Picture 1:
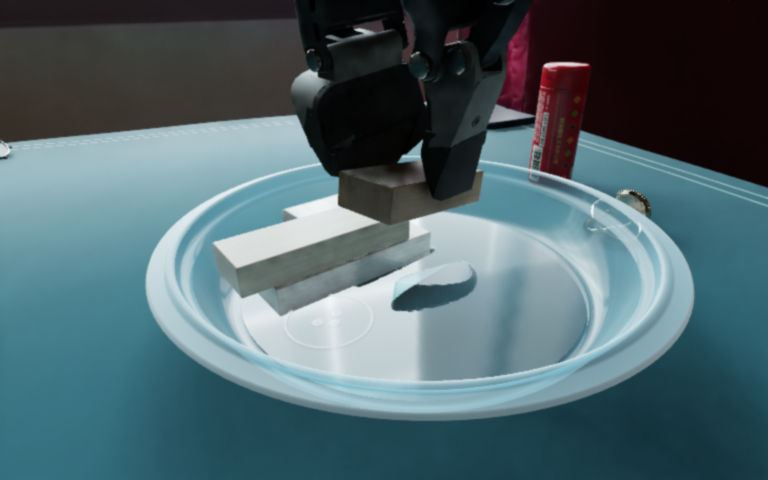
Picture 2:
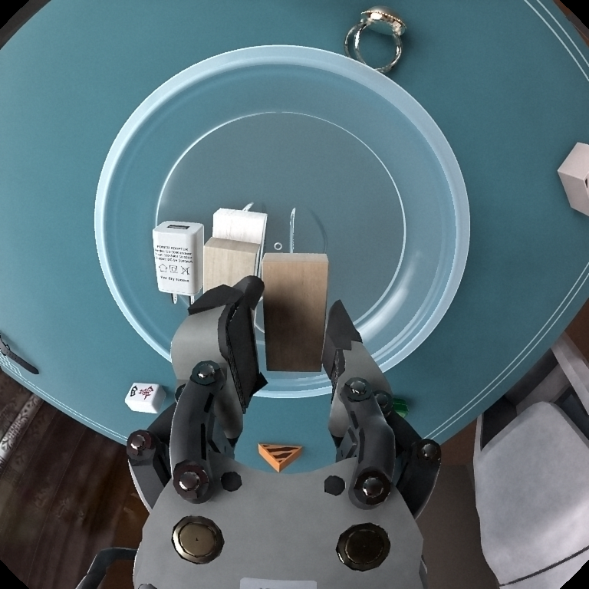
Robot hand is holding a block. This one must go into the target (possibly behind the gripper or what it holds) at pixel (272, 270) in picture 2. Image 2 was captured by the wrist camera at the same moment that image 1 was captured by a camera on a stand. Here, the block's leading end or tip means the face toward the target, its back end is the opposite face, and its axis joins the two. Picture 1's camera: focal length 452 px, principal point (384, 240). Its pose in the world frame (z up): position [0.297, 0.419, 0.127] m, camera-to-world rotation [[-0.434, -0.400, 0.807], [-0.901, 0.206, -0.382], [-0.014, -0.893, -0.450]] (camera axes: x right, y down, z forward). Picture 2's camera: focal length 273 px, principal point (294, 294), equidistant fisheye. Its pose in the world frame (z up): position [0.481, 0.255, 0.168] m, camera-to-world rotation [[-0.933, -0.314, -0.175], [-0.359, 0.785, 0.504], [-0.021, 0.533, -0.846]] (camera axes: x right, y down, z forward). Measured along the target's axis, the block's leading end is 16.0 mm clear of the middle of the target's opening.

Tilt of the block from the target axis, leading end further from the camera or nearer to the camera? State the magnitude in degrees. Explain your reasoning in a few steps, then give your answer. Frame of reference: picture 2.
Leading end at (294, 309)
10 mm back along its center line: (294, 318)
If it were straight, that would be at (294, 321)
The difference has a component of 2.3 px nearer to the camera
At about 1.65 px/mm, that's 2.3 / 1.65 = 1.4 mm
Its back end leans asin(1.4 / 10) = 8° that way, so its leading end points further from the camera
Final answer: 8° further
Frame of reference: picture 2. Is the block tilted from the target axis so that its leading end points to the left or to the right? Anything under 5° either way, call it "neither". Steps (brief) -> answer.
Leading end at (294, 309)
10 mm back along its center line: (294, 318)
If it were straight, that would be at (294, 321)
The difference has a component of 0.3 px to the left
At about 2.07 px/mm, that's 0.3 / 2.07 = 0.1 mm
Its back end leans asin(0.1 / 10) = 1° that way, so its leading end points to the right
Final answer: neither
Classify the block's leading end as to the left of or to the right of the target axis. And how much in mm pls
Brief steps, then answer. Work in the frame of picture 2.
Leading end at (294, 309), target at (272, 270)
Gap along the axis ≈ 16.0 mm
Pushed straight in, it lands at (295, 292)
Its miss has a component of 25.1 px to the right
Scale that way ≈ 1.82 px/mm
Offset = 25.1 / 1.82 = 13.8 mm
Final answer: 13.8 mm right
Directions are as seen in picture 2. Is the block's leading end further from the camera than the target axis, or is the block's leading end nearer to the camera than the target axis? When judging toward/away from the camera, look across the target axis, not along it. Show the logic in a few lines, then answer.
Picture 2: leading end at (294, 309), target at (272, 270)
Picture 1: leading end at (412, 203), target at (411, 220)
Let g be the gap along the axis, d the offset away from picture 2's camera, and s the offset to the right in picture 2
s ≈ 13.8 mm
In picture 2 it looks 17.3 mm out along the axis: 0.47 g + 0.88 d - 0.09 s = 17.3
In picture 1 it looks 6.9 mm out along the axis: 0.91 g - 0.28 d - 0.3 s = 6.9
Solving: g = 16.0 mm, d = 12.5 mm
Final answer: further
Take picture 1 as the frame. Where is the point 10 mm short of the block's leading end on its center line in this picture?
(414, 180)
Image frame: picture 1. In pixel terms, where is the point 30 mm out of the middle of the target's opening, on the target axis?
(412, 159)
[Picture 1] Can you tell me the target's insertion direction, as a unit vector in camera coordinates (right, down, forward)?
[0.01, 0.89, 0.45]
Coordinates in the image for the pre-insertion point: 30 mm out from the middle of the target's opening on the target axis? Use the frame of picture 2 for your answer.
(266, 301)
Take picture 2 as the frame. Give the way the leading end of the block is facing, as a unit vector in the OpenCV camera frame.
[0.02, -0.41, 0.91]
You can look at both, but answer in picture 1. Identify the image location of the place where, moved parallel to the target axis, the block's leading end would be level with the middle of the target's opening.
(411, 237)
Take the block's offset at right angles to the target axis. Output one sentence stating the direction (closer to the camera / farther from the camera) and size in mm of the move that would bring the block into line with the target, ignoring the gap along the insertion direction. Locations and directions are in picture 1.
Move it 18.7 mm farther from the camera.
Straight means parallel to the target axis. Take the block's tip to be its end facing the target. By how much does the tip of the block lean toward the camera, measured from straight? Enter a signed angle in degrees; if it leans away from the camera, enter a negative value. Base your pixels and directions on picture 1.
6°
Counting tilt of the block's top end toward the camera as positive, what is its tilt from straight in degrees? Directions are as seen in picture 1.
-6°
